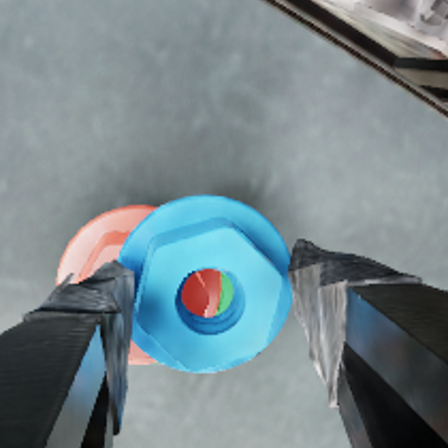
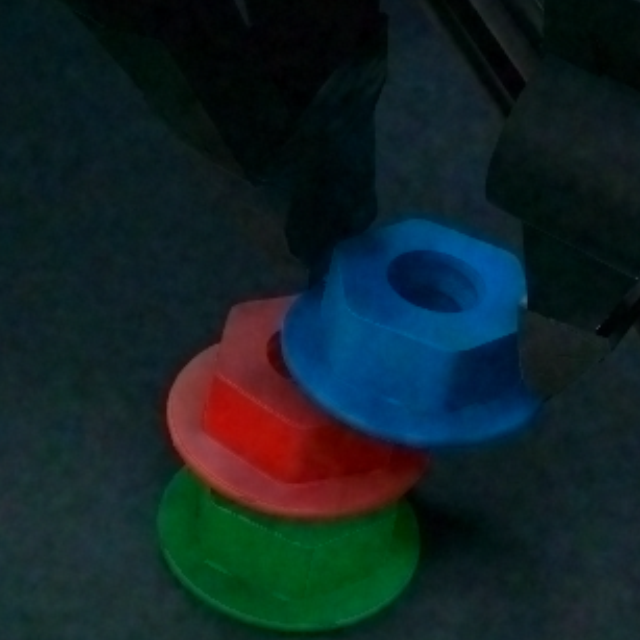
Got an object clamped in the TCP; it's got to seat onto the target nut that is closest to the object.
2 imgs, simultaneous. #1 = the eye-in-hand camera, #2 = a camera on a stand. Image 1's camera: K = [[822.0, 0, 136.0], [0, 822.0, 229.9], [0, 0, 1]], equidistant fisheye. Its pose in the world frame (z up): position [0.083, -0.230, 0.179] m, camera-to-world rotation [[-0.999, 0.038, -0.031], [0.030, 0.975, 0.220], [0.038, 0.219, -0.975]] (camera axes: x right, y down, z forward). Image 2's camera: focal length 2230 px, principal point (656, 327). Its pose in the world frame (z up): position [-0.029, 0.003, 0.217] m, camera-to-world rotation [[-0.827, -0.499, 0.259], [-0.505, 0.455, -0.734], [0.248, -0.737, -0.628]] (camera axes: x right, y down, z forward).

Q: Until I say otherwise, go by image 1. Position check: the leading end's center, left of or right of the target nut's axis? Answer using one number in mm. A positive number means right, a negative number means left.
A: +12.4
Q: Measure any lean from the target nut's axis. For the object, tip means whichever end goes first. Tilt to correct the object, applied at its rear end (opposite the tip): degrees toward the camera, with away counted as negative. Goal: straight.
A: -4°
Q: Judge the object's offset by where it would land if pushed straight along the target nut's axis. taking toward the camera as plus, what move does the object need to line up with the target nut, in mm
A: -1.7 mm
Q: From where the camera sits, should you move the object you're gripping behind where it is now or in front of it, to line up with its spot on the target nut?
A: Behind
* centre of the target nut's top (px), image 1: (141, 303)
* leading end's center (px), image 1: (203, 284)
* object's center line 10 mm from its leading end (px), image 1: (209, 297)
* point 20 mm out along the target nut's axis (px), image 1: (147, 338)
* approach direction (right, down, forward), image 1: [-0.04, -0.22, 0.98]
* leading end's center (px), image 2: (416, 361)
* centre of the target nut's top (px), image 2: (315, 355)
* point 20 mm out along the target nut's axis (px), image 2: (340, 234)
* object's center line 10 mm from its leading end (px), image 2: (432, 298)
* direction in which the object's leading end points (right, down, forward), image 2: [-0.26, 0.78, 0.58]
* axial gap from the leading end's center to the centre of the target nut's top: 4.1 mm
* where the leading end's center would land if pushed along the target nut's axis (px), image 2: (410, 384)
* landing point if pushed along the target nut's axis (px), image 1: (201, 278)
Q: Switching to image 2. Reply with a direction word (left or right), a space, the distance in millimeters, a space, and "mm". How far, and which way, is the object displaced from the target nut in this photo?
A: right 12.5 mm
